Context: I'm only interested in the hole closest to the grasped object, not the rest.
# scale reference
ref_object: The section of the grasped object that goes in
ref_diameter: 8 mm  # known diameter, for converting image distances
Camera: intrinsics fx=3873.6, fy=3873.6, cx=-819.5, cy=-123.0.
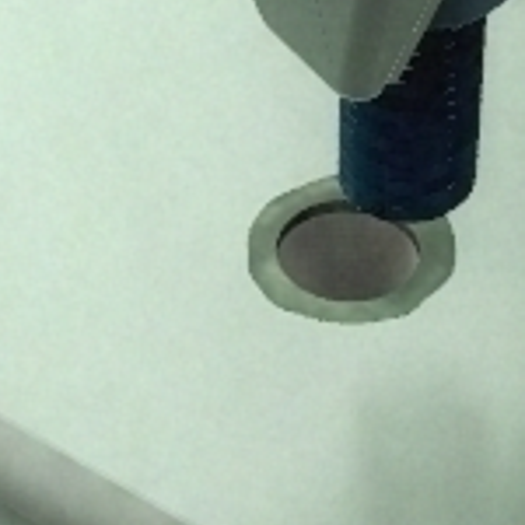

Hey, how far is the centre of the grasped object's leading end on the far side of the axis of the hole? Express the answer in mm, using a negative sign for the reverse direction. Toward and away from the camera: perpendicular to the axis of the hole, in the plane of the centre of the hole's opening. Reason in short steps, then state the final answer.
Bottom at (406, 175), hole at (347, 250)
Gap along the axis ≈ 14.3 mm
Pushed straight in, it lands at (406, 330)
Its miss has a component of 78.5 px toward the camera
Scale that way ≈ 11.75 px/mm
Offset = 78.5 / 11.75 = 6.7 mm
Answer: -6.7
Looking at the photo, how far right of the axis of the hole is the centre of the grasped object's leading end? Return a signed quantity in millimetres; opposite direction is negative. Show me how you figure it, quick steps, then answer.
Bottom at (406, 175), hole at (347, 250)
Gap along the axis ≈ 14.3 mm
Pushed straight in, it lands at (406, 330)
Its miss has a component of 59.0 px right
Scale that way ≈ 16.35 px/mm
Offset = 59.0 / 16.35 = 3.6 mm
Answer: +3.6
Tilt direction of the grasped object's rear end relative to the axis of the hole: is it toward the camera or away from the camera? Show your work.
Bottom at (406, 175)
10 mm back along its center line: (411, 68)
If it were straight, that would be at (406, 59)
The difference has a component of 8.0 px toward the camera
At about 12.02 px/mm, that's 8.0 / 12.02 = 0.7 mm
Its rear end leans asin(0.7 / 10) = 4° that way, so its bottom points away from the camera
Answer: Toward
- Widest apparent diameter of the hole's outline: 144 px
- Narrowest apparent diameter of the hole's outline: 101 px
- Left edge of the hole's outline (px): (275, 249)
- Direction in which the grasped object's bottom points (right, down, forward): [0.19, 0.69, 0.70]
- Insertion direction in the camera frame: [0.20, 0.74, 0.65]
